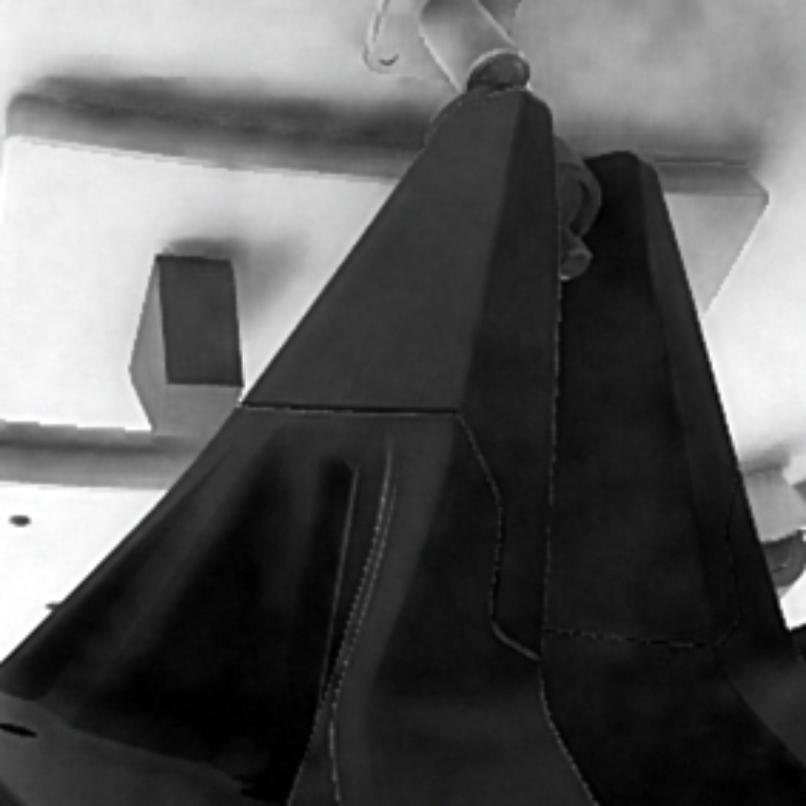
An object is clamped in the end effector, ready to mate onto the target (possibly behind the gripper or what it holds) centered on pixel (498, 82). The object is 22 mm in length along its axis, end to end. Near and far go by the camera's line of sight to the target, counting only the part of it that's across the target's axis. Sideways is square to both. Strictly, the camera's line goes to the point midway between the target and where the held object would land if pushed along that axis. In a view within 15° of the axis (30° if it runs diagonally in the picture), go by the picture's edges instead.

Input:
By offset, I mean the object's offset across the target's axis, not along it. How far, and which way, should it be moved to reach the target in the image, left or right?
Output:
4.9 mm right
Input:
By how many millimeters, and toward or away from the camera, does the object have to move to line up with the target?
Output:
2.5 mm toward the camera.
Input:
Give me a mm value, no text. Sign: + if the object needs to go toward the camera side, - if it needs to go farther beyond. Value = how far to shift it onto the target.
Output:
2.5
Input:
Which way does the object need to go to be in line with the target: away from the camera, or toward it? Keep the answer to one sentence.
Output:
It needs to go toward the camera.
